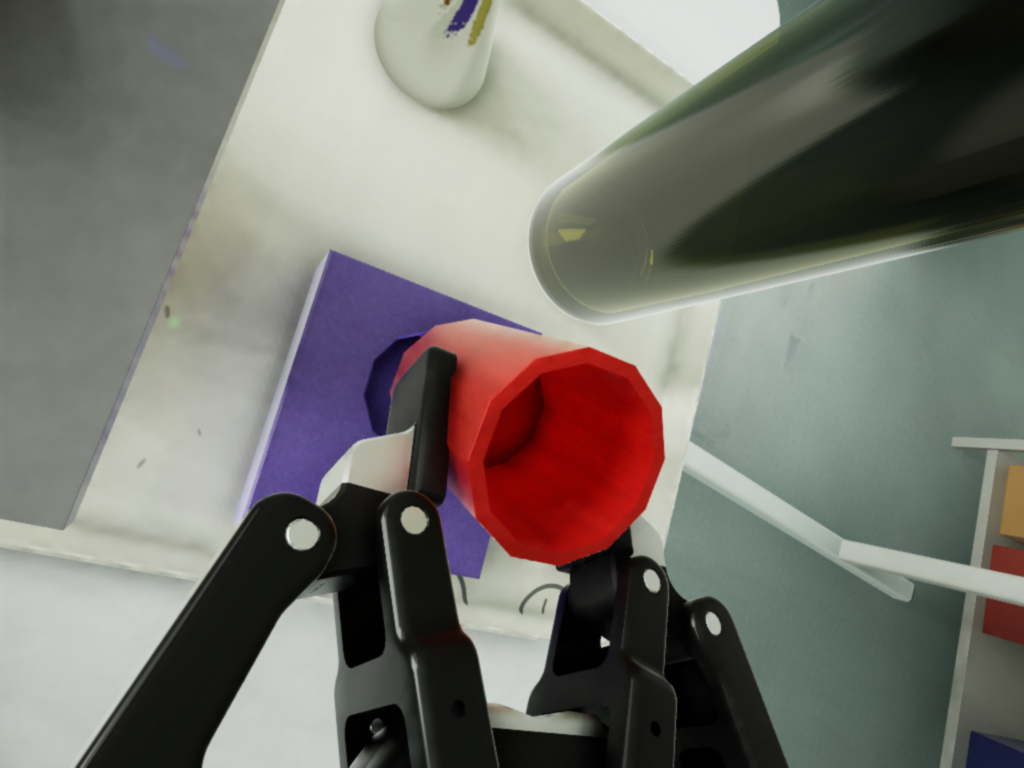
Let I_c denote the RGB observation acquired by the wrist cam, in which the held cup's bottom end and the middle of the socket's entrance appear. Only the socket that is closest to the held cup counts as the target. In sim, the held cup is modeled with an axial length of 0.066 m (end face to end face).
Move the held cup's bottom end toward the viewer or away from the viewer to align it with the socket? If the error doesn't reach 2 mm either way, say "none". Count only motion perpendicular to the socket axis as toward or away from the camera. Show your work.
Leading end at (465, 394), socket at (430, 396)
Gap along the axis ≈ 30.9 mm
Pushed straight in, it lands at (431, 396)
Its miss has a component of 0.5 px away from the viewer
Scale that way ≈ 2.75 px/mm
Offset = 0.5 / 2.75 = 0.2 mm
Answer: none
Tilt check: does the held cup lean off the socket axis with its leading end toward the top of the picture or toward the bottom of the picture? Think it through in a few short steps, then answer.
Leading end at (465, 394)
50 mm back along its center line: (539, 438)
If it were straight, that would be at (549, 389)
The difference has a component of 48.2 px toward the bottom of the picture
At about 4.47 px/mm, that's 48.2 / 4.47 = 10.8 mm
Its rear end leans asin(10.8 / 50) = 12° that way, so its leading end points toward the top of the picture
Answer: up
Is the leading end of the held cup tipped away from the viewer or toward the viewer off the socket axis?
away
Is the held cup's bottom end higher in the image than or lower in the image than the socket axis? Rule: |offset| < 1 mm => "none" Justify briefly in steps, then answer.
Leading end at (465, 394), socket at (430, 396)
Gap along the axis ≈ 30.9 mm
Pushed straight in, it lands at (431, 396)
Its miss has a component of 0.3 px toward the top of the picture
Scale that way ≈ 2.88 px/mm
Offset = 0.3 / 2.88 = 0.1 mm
Answer: none
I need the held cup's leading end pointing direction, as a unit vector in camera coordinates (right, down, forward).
[-0.40, -0.18, 0.90]
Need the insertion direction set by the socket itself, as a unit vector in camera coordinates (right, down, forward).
[-0.45, 0.04, 0.89]
